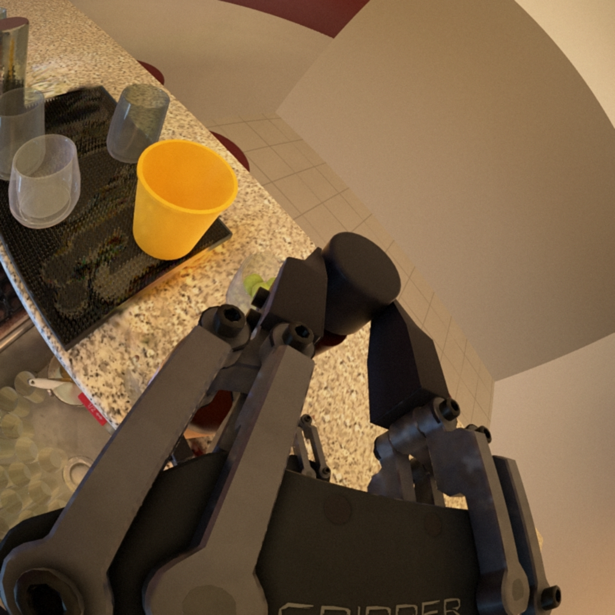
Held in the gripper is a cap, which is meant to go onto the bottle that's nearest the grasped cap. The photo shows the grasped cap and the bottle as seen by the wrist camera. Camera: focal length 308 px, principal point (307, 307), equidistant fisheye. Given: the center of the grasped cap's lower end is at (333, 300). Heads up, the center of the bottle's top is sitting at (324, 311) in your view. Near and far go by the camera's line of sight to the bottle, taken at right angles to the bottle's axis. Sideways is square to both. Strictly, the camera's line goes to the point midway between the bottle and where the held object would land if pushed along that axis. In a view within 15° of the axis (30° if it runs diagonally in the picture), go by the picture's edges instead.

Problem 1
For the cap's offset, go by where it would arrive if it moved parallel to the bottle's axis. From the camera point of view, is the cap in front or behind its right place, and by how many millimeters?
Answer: Behind, 4.3 mm
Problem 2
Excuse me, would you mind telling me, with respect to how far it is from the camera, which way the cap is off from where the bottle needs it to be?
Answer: Too far from the camera
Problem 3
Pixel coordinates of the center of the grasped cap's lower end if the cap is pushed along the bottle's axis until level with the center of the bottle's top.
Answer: (327, 304)
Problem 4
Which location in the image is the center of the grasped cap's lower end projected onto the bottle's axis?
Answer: (329, 308)
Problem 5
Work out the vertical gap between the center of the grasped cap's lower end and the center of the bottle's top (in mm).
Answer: 3.2
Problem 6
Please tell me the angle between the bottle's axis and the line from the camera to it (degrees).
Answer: 46.9
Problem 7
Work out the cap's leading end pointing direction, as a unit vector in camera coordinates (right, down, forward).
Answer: [-0.47, 0.54, 0.70]
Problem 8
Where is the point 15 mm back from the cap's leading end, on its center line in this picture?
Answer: (354, 277)
